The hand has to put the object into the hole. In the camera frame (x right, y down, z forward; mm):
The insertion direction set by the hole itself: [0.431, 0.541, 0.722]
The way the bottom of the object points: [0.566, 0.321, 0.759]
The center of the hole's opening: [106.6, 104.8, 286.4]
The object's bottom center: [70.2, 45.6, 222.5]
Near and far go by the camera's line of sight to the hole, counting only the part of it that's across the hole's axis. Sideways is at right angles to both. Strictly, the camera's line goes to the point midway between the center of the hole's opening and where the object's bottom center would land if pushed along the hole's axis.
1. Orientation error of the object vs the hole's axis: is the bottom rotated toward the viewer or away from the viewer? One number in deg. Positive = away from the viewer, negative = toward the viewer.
8

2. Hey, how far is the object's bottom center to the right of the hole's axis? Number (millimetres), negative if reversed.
7

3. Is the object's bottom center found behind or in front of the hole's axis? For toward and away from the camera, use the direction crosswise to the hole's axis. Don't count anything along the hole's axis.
Behind

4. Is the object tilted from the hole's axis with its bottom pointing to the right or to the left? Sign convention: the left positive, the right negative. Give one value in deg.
-12
